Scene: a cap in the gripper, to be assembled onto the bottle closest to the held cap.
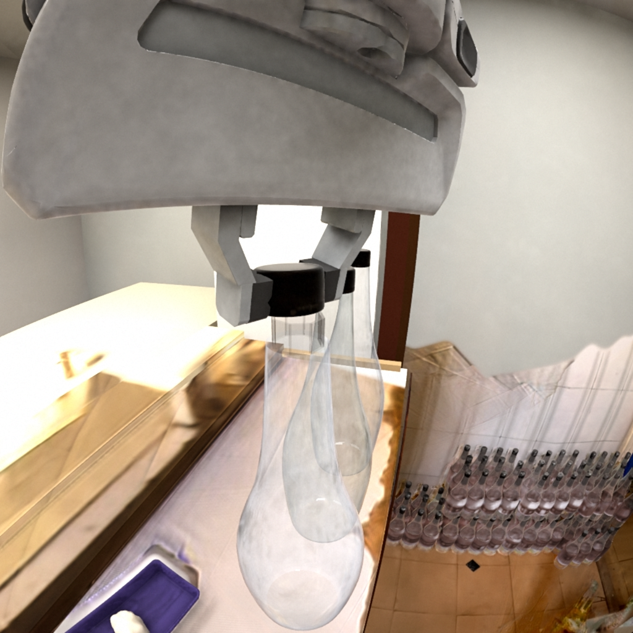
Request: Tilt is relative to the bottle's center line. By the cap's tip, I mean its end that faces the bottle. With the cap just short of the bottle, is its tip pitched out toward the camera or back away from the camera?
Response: Out toward the camera
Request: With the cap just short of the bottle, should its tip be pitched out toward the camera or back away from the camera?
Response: Back away from the camera
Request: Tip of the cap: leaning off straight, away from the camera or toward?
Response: Toward
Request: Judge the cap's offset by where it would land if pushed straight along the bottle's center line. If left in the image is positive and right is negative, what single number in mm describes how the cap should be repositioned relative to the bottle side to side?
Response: -3.5 mm
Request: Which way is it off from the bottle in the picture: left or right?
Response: Left
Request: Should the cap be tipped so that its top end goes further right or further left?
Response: right
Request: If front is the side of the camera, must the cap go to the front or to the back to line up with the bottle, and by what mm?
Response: To the back, 3.5 mm.
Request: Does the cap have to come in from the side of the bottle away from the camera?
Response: No
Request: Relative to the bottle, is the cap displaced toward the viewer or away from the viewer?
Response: Toward the viewer
